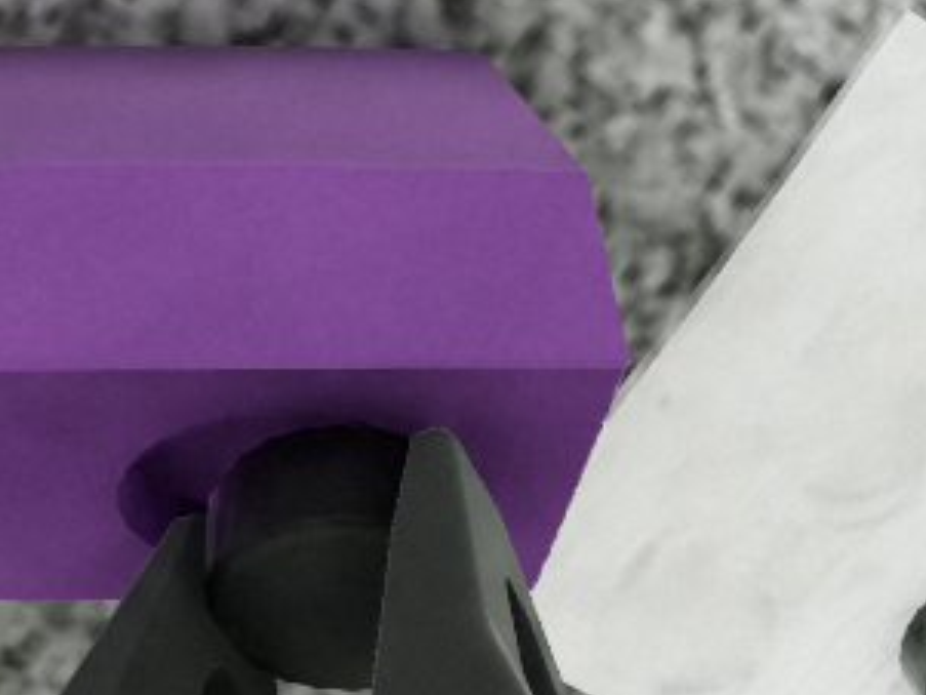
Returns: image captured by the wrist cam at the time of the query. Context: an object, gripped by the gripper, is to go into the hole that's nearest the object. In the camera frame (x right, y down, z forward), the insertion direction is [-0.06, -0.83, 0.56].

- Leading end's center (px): (346, 514)
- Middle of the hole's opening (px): (273, 496)
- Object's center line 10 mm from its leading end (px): (344, 591)
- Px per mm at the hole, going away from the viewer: 5.2
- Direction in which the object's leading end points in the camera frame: [0.04, -0.69, 0.72]
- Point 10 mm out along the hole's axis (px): (278, 583)
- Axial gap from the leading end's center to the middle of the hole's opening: 4 mm
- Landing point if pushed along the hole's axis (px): (343, 483)
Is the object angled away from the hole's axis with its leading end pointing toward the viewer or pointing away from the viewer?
Away
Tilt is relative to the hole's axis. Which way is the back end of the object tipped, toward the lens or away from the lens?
Toward the lens
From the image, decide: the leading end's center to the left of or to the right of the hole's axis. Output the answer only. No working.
Right
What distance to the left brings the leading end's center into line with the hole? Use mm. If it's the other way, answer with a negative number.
7
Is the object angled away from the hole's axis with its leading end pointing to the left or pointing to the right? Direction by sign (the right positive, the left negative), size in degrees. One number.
5.0
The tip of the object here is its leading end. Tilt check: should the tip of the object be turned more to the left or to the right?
left
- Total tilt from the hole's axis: 13.3°
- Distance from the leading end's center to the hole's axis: 7 mm
